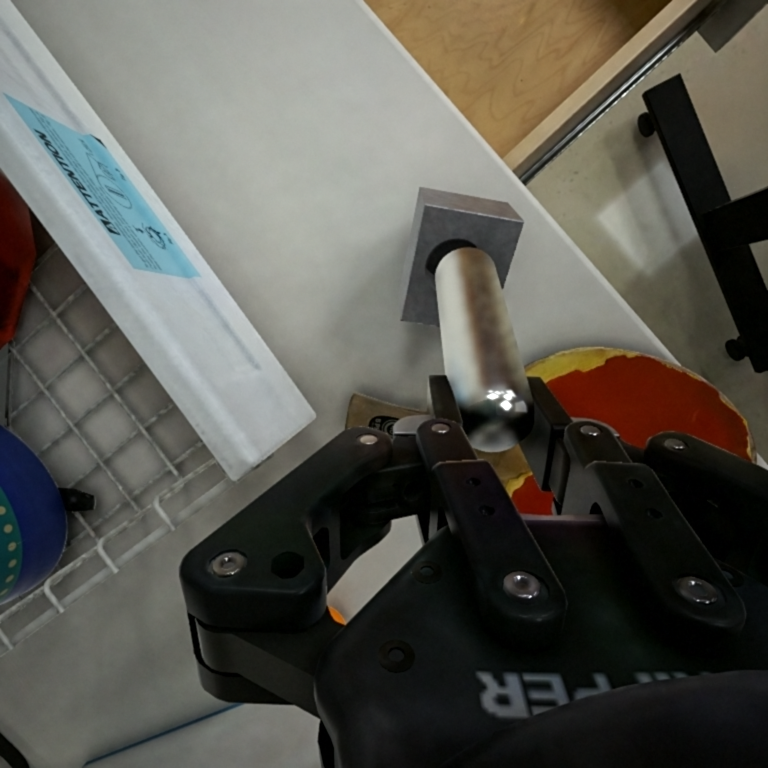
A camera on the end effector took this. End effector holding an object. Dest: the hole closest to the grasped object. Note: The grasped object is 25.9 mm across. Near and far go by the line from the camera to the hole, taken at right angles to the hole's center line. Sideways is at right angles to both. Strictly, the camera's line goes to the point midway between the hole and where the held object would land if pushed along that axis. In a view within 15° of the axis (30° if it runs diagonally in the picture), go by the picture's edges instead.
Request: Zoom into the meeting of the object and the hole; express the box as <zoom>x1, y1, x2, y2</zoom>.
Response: <zoom>330, 170, 590, 430</zoom>
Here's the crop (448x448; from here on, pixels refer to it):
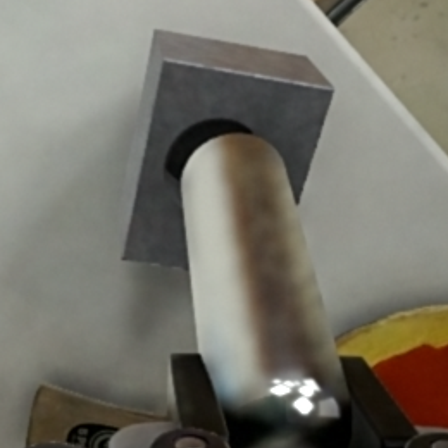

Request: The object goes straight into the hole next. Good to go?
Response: No. Swing the object's rear end 5° right and 9° toward the camera, pivoting on its leading end. Move the object 3.5 mm left and 4.2 mm away from the camera. Then guide it straight in.
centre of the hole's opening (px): (214, 169)
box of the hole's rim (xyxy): [163, 117, 266, 217]
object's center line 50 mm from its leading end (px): (256, 302)
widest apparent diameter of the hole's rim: 106 px
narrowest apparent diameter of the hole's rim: 96 px
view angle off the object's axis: 31°
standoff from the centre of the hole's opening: 20.8 mm
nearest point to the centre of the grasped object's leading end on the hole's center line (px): (224, 197)
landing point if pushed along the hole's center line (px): (222, 150)
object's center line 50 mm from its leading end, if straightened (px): (265, 264)
